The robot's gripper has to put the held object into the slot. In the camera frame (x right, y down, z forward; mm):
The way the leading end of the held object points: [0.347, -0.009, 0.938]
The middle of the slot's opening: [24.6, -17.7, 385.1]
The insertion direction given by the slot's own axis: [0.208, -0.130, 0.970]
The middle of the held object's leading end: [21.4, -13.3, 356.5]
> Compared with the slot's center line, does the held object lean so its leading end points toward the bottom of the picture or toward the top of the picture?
down

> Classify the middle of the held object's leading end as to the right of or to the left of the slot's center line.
right

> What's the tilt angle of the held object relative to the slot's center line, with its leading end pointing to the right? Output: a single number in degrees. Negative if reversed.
8

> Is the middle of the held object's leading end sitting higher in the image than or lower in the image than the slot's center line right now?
lower
